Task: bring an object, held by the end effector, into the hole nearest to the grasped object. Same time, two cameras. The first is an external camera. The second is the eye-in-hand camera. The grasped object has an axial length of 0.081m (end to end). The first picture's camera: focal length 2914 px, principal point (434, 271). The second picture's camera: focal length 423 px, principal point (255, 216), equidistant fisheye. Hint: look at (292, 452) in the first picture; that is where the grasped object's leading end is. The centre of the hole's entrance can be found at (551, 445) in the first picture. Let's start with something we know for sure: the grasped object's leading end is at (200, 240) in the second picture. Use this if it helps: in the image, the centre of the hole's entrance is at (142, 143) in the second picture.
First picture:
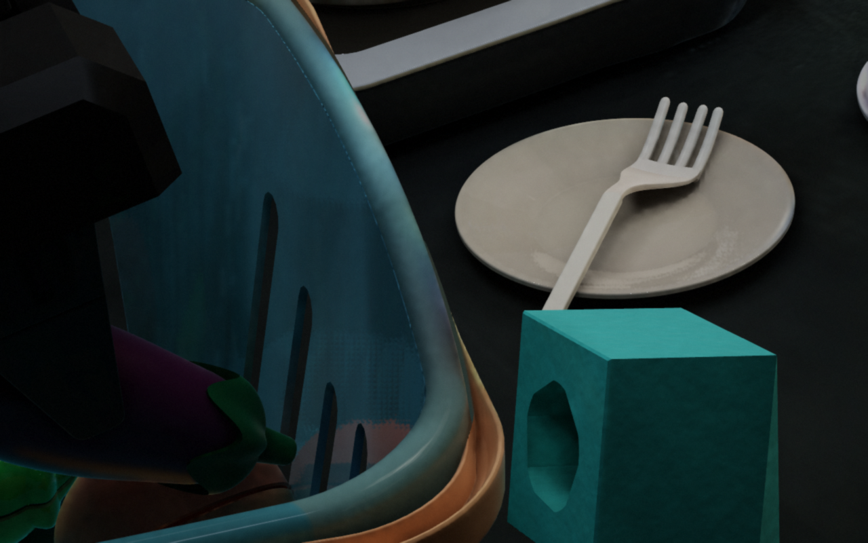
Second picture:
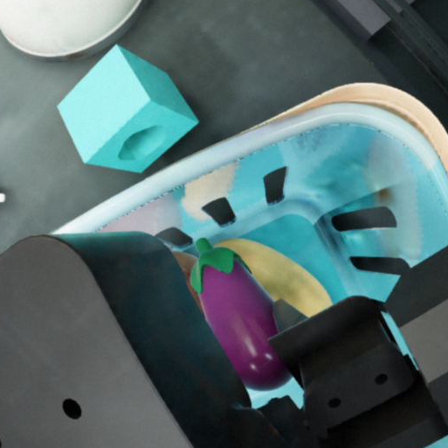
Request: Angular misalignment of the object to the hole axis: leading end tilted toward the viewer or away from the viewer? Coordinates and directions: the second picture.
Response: away

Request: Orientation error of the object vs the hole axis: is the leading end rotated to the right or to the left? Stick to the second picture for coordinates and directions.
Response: right
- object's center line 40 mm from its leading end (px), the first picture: (129, 409)
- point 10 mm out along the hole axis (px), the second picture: (151, 158)
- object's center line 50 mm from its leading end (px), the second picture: (246, 326)
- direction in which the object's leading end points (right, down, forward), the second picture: [-0.47, -0.74, 0.48]
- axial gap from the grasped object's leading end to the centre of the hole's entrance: 62.3 mm
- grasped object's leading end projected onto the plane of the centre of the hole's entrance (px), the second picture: (142, 143)
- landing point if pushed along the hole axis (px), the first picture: (551, 443)

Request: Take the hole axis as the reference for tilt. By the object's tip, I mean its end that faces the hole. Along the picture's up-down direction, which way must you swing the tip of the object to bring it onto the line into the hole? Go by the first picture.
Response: Upward

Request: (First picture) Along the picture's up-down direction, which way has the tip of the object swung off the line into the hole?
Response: Downward
